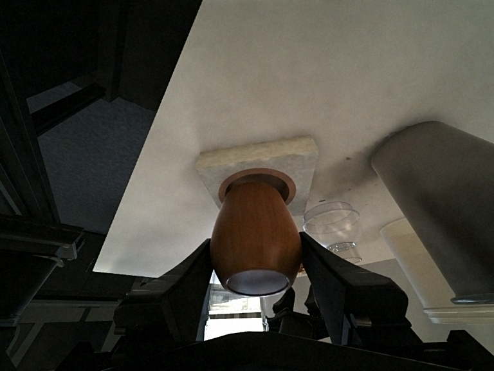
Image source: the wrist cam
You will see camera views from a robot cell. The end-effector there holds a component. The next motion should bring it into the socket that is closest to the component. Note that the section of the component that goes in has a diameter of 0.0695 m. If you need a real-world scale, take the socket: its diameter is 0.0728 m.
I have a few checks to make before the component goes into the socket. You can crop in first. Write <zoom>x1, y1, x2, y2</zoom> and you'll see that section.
<zoom>170, 130, 350, 310</zoom>
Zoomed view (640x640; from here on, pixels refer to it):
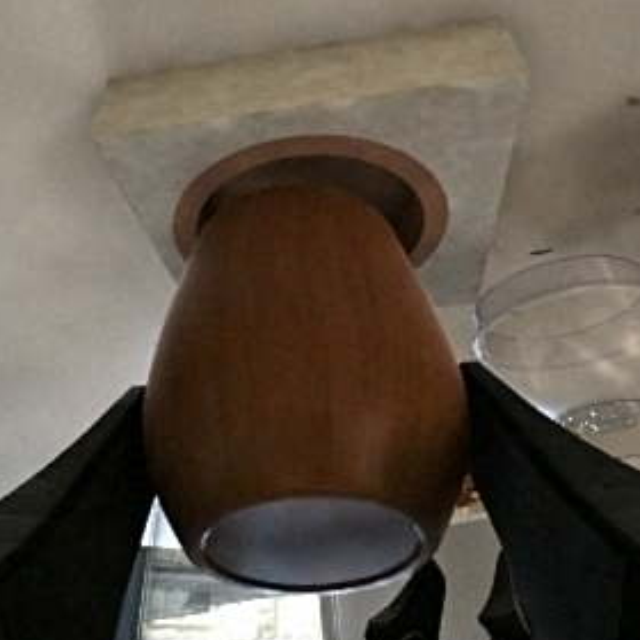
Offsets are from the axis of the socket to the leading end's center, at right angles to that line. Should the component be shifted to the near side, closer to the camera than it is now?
Yes
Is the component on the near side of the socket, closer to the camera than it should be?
No
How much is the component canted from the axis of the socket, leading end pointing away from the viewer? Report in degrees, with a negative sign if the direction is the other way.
+12
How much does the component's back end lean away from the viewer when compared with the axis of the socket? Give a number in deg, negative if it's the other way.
-12
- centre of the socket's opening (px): (309, 235)
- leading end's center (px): (295, 265)
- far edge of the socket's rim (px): (312, 294)
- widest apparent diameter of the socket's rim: 229 px
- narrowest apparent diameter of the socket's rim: 139 px
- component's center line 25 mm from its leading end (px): (299, 328)
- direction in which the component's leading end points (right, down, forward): [-0.01, -0.60, 0.80]
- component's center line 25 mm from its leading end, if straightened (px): (299, 339)
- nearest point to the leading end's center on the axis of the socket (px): (311, 257)
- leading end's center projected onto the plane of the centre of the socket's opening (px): (294, 243)
